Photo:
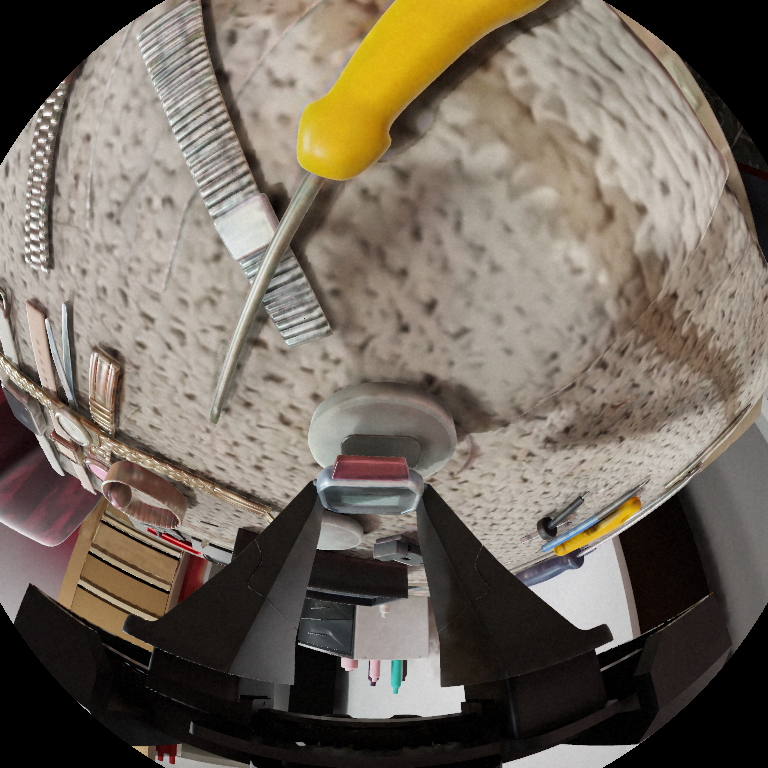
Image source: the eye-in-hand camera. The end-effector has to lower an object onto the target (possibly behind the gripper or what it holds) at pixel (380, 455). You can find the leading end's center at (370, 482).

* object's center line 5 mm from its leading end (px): (369, 495)
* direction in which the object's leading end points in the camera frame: [0.00, -0.72, 0.69]
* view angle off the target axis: 55°
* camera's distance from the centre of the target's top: 11.5 cm
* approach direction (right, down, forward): [0.00, -0.66, 0.75]
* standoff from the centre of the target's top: 12.3 mm
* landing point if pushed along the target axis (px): (371, 454)

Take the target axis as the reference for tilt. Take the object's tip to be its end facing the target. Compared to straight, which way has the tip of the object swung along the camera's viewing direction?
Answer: Toward the camera

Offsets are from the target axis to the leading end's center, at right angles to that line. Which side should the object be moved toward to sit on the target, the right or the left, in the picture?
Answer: right

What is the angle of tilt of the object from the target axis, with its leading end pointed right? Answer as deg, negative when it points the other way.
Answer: 0

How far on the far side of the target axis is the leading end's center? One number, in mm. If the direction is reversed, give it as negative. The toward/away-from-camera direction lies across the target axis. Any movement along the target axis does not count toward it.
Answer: -0.7
